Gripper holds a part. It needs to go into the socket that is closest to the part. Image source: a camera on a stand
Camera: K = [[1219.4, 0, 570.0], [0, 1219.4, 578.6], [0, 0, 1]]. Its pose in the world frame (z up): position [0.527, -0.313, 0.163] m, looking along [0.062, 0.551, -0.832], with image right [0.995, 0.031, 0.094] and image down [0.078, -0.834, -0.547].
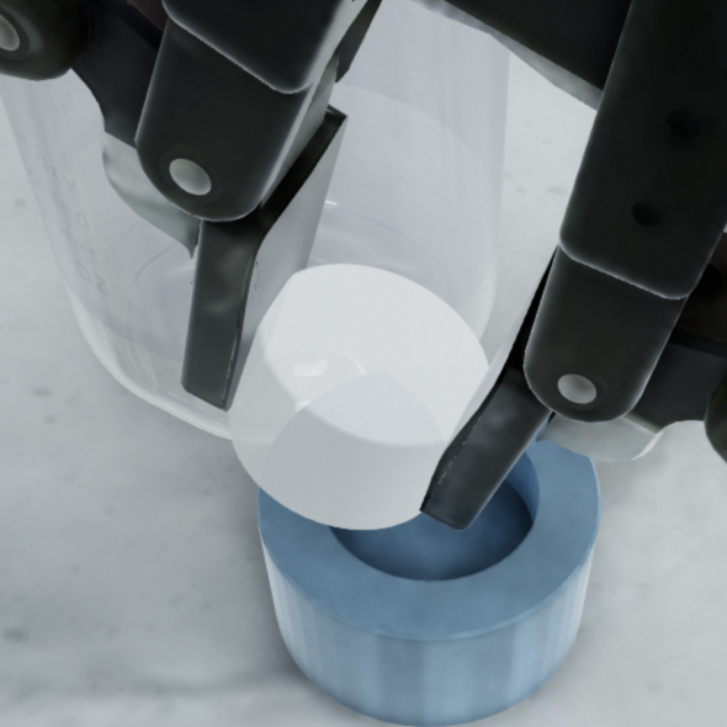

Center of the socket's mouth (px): (431, 489)
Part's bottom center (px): (341, 437)
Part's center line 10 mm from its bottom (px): (362, 389)
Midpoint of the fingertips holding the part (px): (355, 410)
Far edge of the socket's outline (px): (425, 407)
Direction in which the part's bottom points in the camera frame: [-0.41, 0.53, 0.75]
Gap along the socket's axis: 9 mm
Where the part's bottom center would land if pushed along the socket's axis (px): (345, 481)
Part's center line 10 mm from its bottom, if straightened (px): (336, 386)
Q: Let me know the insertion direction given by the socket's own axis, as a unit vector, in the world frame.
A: [0.00, 0.00, -1.00]
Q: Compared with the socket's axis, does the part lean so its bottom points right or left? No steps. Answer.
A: Left
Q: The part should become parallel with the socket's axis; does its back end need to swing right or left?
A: Left
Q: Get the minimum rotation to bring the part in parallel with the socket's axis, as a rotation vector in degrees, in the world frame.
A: [2, -19, 0]
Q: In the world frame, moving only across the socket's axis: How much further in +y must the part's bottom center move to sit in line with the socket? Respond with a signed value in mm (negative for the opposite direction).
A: 0
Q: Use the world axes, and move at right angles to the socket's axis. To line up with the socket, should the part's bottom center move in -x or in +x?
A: +x
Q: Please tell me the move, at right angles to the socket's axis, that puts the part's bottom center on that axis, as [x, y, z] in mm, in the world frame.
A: [11.9, -0.3, 0.0]
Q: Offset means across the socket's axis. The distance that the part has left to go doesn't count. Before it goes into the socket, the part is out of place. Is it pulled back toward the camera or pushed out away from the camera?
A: Pushed out
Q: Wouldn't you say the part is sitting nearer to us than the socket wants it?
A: No
